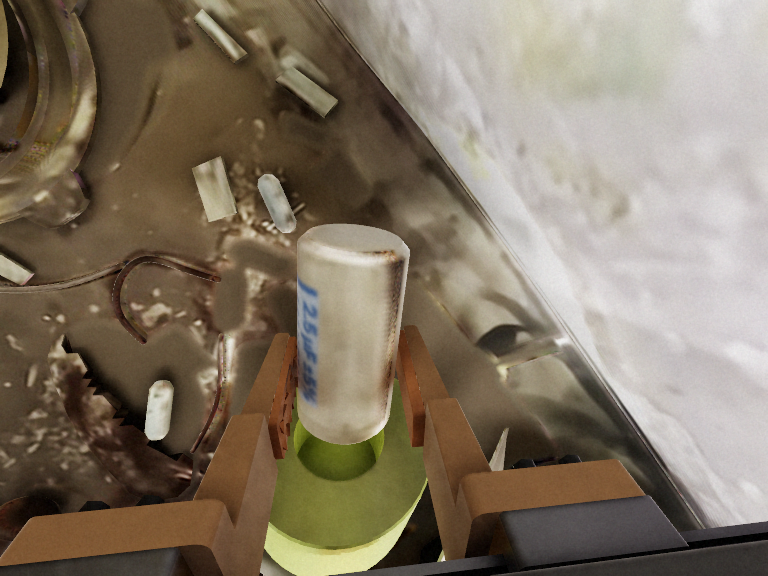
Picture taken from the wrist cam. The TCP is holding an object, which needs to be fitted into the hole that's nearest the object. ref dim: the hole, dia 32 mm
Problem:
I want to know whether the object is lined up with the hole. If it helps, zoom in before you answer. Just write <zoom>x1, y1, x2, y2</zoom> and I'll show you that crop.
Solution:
<zoom>110, 166, 520, 576</zoom>
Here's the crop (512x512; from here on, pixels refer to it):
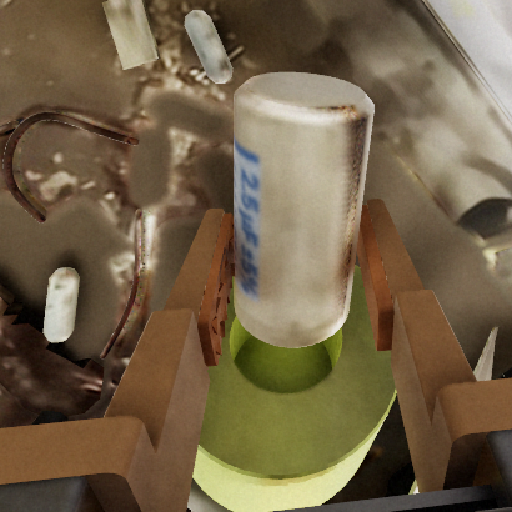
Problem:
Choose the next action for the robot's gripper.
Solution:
Swing the object's back end 15° towards the camera, pivoting on its leading end. Then slide it straight in.
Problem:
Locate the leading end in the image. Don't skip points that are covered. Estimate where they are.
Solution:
[292, 303]
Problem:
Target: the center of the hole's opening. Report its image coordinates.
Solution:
[287, 334]
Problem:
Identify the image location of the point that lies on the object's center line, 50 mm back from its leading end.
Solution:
[308, 127]
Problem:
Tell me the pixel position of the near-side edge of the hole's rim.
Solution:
[279, 394]
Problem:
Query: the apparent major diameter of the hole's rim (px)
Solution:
113 px
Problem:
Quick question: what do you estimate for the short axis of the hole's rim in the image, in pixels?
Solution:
107 px
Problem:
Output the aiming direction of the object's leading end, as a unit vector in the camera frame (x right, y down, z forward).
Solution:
[-0.12, 0.90, 0.41]
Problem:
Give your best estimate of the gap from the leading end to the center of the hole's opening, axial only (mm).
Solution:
16.3 mm
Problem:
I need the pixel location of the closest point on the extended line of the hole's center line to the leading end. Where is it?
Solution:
[291, 303]
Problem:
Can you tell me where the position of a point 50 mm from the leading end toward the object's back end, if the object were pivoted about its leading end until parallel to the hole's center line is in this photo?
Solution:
[310, 159]
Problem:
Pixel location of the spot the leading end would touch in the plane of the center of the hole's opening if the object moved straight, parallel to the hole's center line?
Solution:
[288, 334]
